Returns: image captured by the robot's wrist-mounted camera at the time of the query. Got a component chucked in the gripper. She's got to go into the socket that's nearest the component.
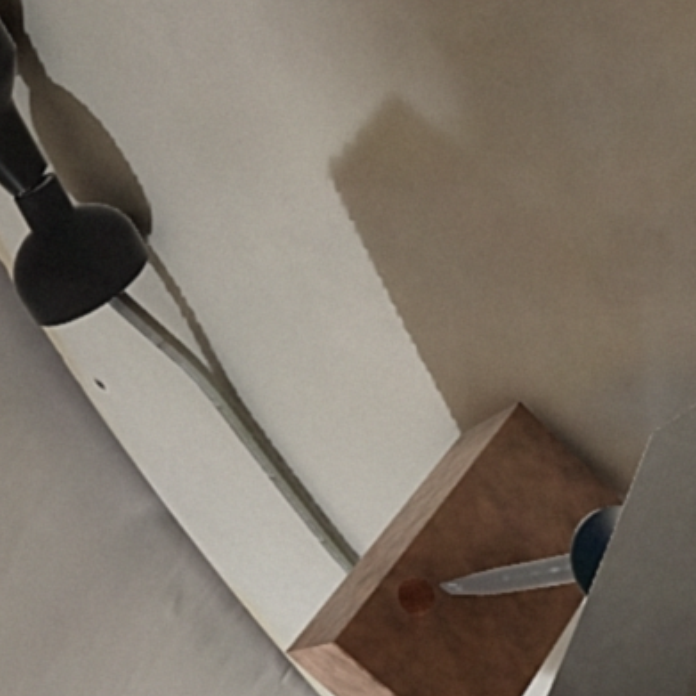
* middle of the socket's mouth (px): (416, 595)
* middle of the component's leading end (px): (446, 589)
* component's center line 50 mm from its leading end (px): (565, 568)
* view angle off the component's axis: 26°
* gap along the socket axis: 1.1 mm
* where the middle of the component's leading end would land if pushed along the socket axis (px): (444, 589)
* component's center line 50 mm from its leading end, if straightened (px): (572, 551)

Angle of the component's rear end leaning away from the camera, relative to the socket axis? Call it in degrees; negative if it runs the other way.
-3

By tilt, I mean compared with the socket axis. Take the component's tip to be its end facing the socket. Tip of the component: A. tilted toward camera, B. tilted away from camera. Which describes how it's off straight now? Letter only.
B

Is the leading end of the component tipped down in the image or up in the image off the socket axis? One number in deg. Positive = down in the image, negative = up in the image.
-3

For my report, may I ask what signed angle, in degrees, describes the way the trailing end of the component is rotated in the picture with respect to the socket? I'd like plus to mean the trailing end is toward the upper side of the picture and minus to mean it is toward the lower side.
-3°

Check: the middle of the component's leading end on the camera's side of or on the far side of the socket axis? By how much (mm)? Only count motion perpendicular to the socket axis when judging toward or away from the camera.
far side, 7.1 mm

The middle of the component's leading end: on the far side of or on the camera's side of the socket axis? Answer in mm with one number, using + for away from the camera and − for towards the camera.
7.1
